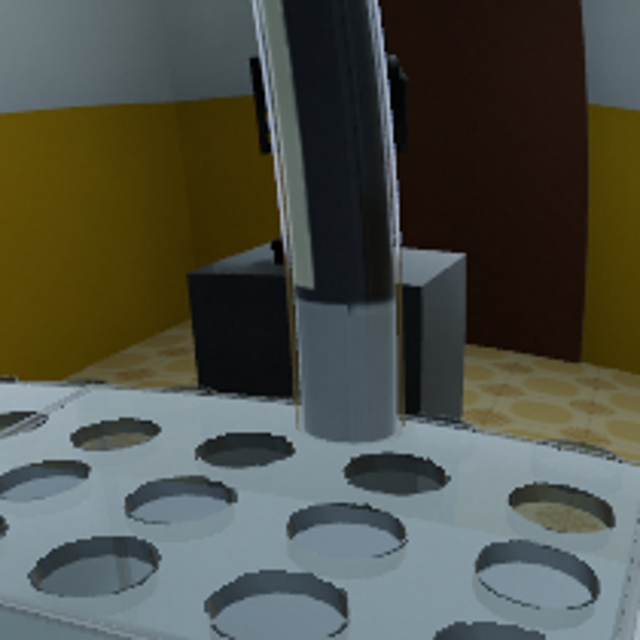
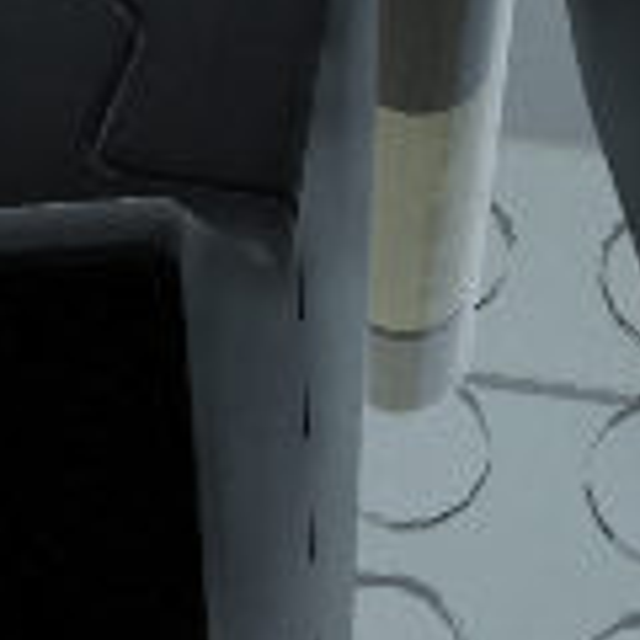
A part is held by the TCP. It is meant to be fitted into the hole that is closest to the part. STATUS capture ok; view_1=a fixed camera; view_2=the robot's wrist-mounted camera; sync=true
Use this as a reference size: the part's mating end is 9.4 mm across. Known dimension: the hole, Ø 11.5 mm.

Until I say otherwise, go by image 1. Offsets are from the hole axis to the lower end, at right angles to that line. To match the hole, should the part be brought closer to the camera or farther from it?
Farther

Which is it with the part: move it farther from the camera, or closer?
Move it farther from the camera, 1.8 mm.
